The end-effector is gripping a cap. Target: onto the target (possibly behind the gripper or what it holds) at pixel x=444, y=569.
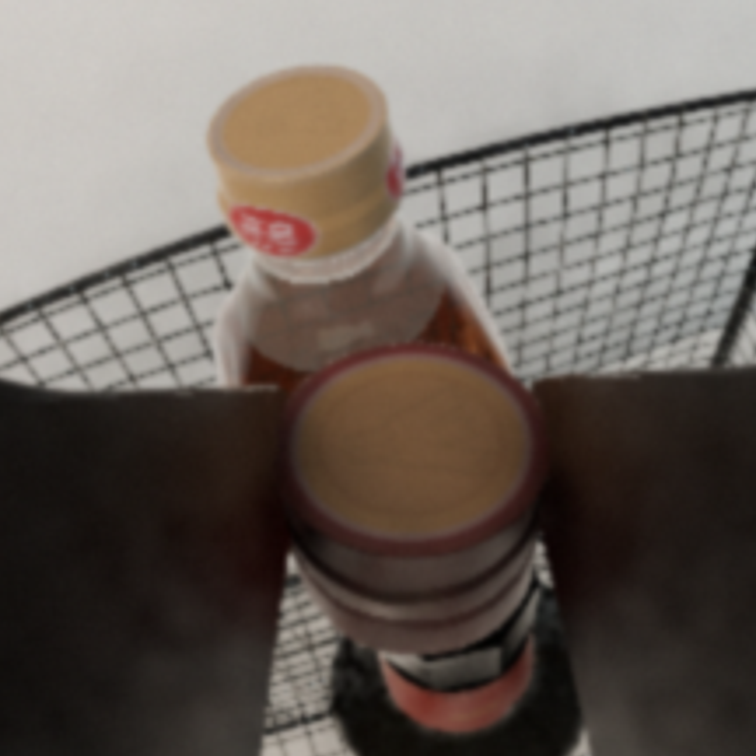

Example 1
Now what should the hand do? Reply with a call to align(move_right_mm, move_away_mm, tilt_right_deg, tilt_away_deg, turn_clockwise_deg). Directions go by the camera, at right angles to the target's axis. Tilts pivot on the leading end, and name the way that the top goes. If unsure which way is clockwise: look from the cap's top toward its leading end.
align(3.4, -1.0, -5, -11, 0)
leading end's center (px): (416, 554)
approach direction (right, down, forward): [0.08, 0.44, 0.89]
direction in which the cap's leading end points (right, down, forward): [0.02, 0.62, 0.78]
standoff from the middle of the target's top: 5.3 mm
